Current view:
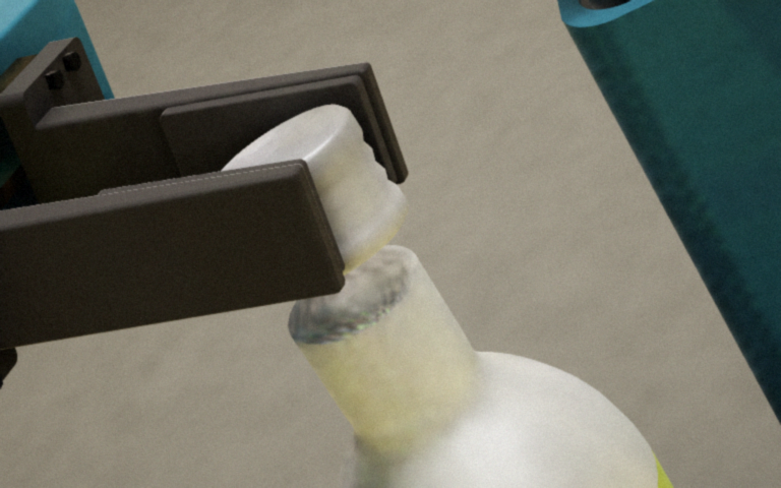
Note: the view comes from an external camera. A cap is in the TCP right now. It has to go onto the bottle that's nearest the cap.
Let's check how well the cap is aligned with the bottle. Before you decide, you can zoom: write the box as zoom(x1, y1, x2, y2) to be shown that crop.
zoom(150, 50, 500, 400)
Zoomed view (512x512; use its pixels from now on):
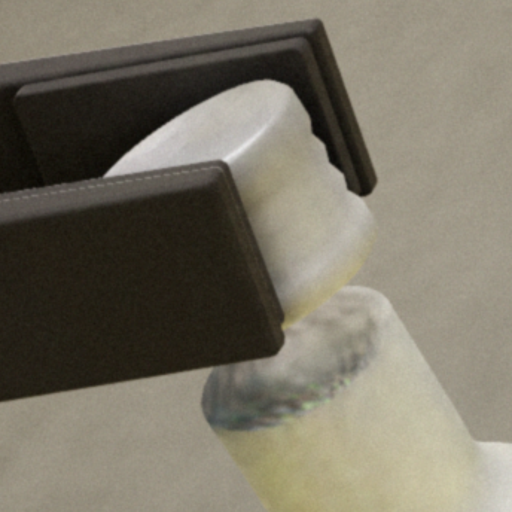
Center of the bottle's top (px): (296, 359)
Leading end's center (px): (281, 292)
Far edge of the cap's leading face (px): (262, 263)
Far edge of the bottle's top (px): (268, 314)
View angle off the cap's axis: 72 deg
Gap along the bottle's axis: 9.8 mm
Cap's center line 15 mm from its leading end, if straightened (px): (222, 200)
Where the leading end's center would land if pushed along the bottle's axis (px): (318, 351)
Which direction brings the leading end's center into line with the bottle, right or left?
Left
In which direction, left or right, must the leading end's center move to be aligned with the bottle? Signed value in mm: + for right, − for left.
-2.9
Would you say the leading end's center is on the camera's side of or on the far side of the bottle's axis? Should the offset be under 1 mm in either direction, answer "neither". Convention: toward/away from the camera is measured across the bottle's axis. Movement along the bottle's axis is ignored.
Camera's side
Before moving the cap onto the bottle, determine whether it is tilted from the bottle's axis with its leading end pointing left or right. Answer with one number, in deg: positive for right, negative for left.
0
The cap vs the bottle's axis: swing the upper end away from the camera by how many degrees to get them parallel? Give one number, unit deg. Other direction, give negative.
-11
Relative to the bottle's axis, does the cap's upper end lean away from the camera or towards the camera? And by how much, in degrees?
11 deg away
